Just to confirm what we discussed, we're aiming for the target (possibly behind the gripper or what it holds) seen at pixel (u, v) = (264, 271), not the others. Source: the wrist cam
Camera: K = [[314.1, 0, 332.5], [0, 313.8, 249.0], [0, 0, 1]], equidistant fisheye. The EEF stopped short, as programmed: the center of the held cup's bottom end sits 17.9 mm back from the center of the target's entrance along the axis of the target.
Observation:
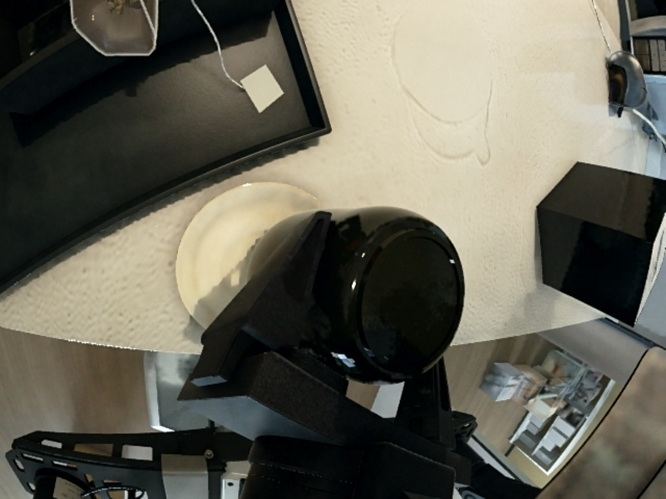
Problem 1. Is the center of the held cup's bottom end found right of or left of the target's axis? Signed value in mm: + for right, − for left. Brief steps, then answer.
Leading end at (313, 282), target at (264, 271)
Gap along the axis ≈ 17.9 mm
Pushed straight in, it lands at (304, 272)
Its miss has a component of 40.3 px right
Scale that way ≈ 1.46 px/mm
Offset = 40.3 / 1.46 = 27.6 mm
Final answer: +27.6

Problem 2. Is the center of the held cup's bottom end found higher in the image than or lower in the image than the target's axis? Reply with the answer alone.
lower

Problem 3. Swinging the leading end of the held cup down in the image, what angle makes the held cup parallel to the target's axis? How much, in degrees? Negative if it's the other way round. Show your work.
Leading end at (313, 282)
50 mm back along its center line: (358, 291)
If it were straight, that would be at (347, 321)
The difference has a component of 25.0 px up in the image
At about 1.76 px/mm, that's 25.0 / 1.76 = 14.2 mm
Its rear end leans asin(14.2 / 50) = 16° that way, so its leading end points down in the image
Final answer: -16

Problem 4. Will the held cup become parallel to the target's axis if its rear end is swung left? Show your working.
Leading end at (313, 282)
50 mm back along its center line: (358, 291)
If it were straight, that would be at (347, 321)
The difference has a component of 12.5 px right
At about 1.85 px/mm, that's 12.5 / 1.85 = 6.8 mm
Its rear end leans asin(6.8 / 50) = 8° that way, so its leading end points left
Final answer: yes
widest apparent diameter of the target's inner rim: 161 px
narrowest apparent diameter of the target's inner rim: 149 px
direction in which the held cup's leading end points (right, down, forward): [-0.50, 0.00, 0.87]
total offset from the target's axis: 27.9 mm
